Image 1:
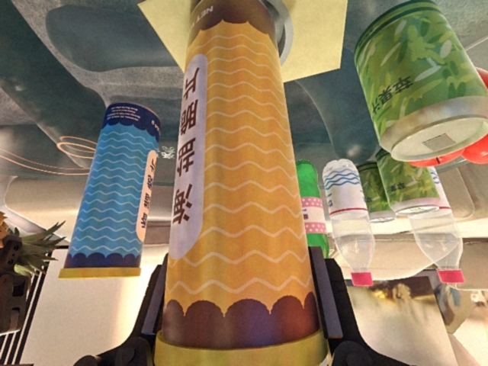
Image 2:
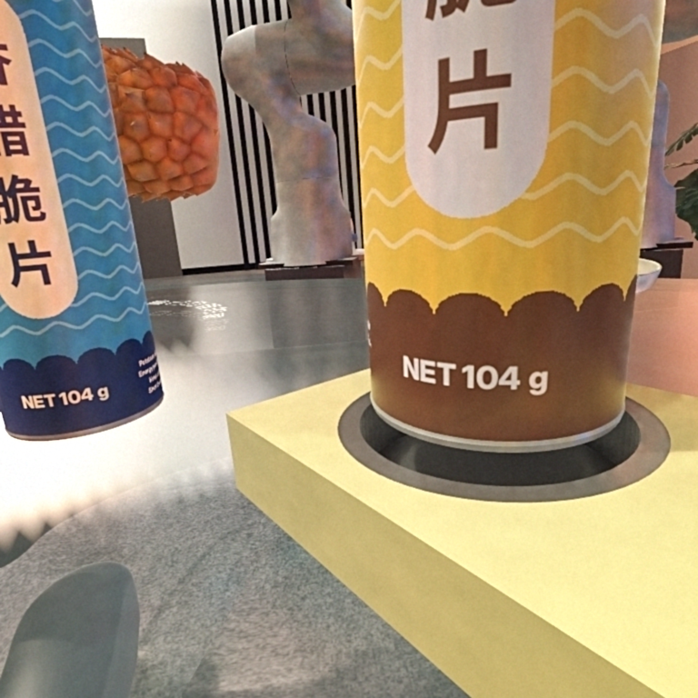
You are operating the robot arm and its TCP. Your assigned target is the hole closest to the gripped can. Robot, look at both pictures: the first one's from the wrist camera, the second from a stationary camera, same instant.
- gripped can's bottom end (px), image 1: (232, 40)
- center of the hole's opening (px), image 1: (241, 44)
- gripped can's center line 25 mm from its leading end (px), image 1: (232, 62)
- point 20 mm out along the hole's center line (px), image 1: (242, 61)
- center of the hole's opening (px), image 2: (490, 416)
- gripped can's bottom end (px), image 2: (489, 396)
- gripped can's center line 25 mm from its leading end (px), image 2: (491, 310)
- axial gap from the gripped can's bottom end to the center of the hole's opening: 2 mm
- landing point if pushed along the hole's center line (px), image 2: (489, 404)
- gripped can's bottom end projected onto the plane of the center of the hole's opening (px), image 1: (232, 38)
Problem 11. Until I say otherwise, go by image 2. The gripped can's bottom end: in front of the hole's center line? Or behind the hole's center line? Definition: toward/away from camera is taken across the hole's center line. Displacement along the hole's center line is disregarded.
behind
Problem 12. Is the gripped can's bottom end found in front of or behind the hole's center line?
behind
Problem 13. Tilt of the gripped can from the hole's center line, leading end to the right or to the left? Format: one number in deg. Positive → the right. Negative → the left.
-1.1
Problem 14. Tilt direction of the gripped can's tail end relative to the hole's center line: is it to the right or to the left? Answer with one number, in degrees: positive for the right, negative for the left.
1.1
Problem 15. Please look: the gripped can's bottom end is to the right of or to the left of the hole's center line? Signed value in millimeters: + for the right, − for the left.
0
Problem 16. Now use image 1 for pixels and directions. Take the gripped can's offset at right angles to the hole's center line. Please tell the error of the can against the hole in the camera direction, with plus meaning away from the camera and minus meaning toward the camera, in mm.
-5 mm
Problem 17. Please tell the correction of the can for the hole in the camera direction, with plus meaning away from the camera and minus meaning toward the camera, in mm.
+5 mm
